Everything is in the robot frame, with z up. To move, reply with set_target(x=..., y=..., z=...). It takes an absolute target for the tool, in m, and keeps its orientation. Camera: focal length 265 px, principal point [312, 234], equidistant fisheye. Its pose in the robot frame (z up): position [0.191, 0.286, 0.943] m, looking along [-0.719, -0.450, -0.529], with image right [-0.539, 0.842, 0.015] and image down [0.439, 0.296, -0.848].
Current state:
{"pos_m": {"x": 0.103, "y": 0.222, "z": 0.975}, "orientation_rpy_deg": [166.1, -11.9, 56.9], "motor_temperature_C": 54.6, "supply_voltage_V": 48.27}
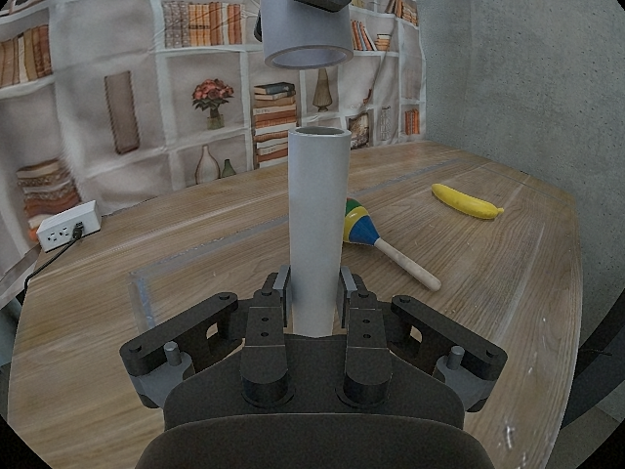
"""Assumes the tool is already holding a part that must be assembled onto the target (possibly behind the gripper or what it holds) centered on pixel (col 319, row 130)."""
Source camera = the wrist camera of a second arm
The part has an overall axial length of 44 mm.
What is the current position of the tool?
{"x": 0.103, "y": 0.222, "z": 0.975}
